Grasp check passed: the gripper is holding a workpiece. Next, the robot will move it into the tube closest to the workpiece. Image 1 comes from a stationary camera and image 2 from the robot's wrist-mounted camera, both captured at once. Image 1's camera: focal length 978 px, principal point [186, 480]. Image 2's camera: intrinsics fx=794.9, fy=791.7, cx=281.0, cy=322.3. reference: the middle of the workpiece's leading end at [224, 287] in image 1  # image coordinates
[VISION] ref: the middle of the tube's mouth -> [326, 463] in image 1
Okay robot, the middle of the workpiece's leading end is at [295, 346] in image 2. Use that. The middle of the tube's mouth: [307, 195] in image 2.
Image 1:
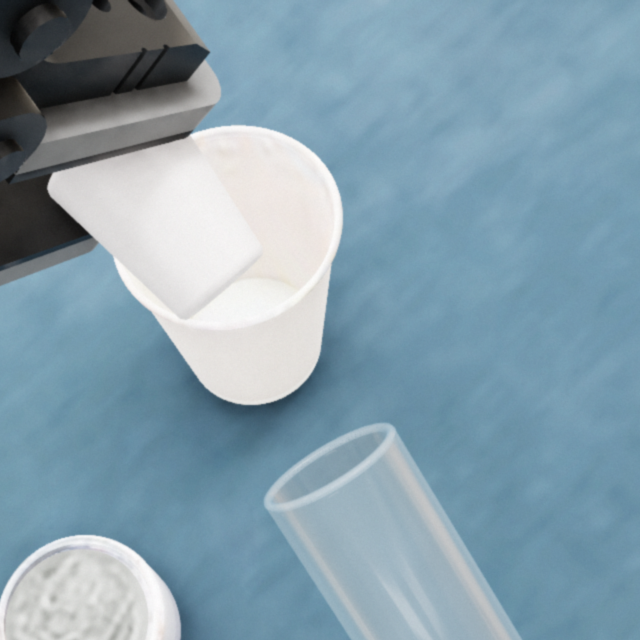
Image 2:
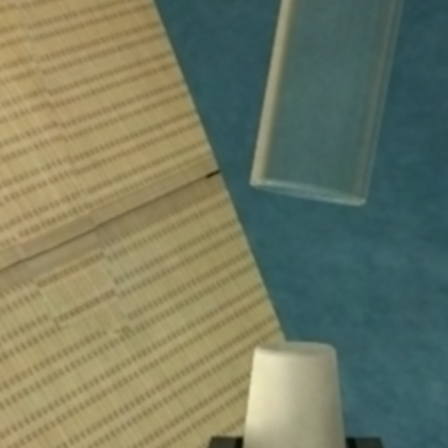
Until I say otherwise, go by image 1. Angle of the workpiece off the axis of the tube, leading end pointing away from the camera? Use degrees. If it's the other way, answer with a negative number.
-6

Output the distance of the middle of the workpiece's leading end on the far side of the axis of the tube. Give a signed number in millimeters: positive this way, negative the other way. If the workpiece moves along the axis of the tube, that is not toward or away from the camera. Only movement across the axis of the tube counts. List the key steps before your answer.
Image 1: leading end at [224, 287], tube at [326, 463]
Image 2: leading end at [295, 346], tube at [307, 195]
Let g be the gap along the axis, d the offset away from image 1's camera, and s the offset to the right in image 1
s ≈ 0.9 mm
In image 1 it looks 28.5 mm out along the axis: 0.97 g + 0.25 d = 28.5
In image 2 it looks 2.7 mm across the axis (right is positive): 0.6 d - 0.8 s = 2.7
Solving: g = 27.9 mm, d = 5.7 mm
So: 5.7

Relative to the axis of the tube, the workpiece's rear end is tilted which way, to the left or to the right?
Left
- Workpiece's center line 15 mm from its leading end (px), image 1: [155, 204]
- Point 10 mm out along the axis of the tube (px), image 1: [289, 403]
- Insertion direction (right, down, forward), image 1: [0.54, 0.82, 0.19]
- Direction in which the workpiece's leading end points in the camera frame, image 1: [0.65, 0.76, 0.07]
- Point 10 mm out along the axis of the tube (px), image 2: [297, 250]
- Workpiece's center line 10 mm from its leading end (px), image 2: [294, 398]
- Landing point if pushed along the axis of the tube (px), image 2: [321, 199]
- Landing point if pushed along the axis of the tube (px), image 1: [326, 451]
